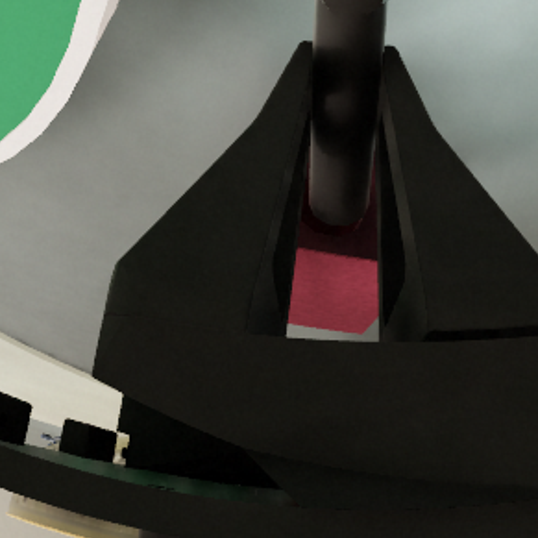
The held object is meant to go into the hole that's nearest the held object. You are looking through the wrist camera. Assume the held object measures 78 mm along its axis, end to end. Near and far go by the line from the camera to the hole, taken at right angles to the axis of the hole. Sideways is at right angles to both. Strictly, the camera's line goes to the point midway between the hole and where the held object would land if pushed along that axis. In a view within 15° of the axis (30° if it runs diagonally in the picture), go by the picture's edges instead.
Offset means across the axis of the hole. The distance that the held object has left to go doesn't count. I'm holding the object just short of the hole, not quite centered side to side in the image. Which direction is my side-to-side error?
Rightward.
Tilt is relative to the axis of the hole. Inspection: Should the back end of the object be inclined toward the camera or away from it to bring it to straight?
The back end should be inclined 4° toward the camera.
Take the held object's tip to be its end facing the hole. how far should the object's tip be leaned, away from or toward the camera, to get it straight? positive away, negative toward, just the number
+4°
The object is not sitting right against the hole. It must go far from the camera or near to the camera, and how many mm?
Far from the camera, by 1.0 mm.
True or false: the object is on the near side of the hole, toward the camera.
True
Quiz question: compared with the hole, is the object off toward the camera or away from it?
Toward it
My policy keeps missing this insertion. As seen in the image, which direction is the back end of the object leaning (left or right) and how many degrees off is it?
Left, 16 degrees
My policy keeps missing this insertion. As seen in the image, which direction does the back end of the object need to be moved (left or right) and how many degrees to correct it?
Right, 16 degrees
